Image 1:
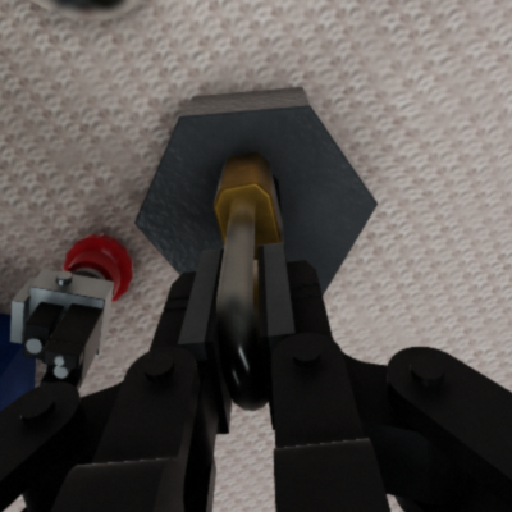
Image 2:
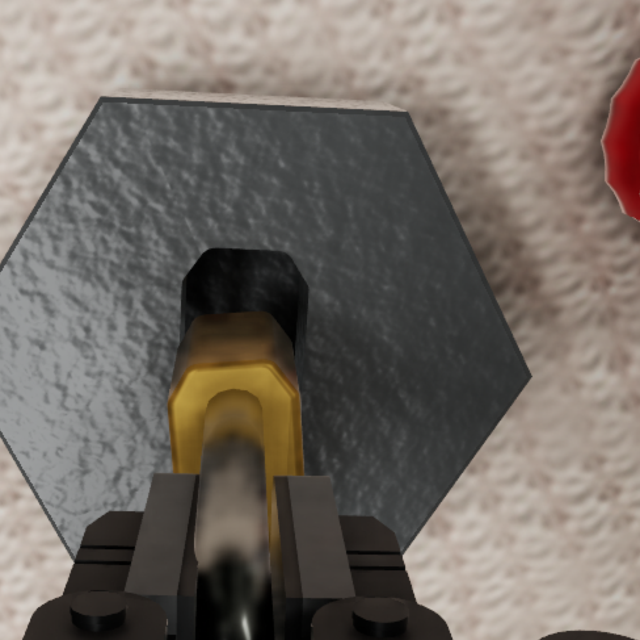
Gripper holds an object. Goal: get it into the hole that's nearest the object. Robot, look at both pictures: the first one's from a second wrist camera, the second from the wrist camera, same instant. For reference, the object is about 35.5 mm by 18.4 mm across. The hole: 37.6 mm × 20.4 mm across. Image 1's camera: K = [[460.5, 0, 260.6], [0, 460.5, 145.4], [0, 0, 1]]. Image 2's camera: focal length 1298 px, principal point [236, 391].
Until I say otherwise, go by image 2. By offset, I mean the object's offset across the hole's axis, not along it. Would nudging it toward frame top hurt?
No
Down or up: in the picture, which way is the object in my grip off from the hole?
down
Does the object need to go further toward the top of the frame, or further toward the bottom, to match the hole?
Further toward the top
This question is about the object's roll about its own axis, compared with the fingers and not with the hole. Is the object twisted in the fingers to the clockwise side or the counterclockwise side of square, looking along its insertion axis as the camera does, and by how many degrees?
the counterclockwise side, 5 degrees
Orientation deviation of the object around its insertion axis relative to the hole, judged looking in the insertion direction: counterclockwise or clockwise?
counterclockwise
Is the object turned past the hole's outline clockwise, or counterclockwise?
counterclockwise
